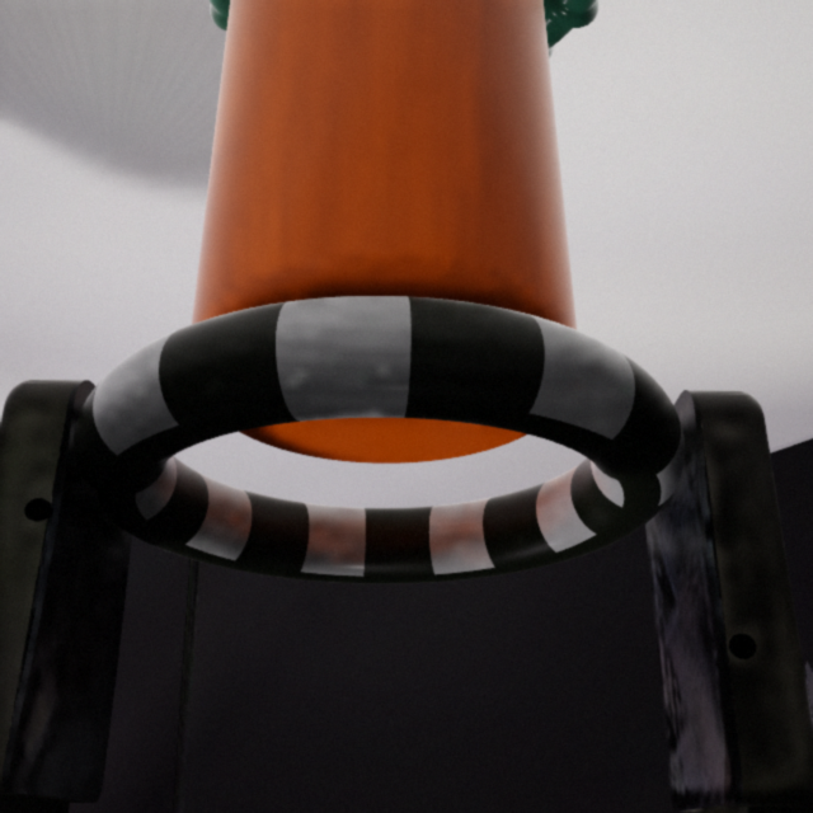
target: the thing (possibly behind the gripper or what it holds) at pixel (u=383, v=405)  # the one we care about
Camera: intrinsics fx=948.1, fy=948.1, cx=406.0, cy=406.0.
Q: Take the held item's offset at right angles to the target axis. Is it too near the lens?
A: No
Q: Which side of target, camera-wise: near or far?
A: Far.
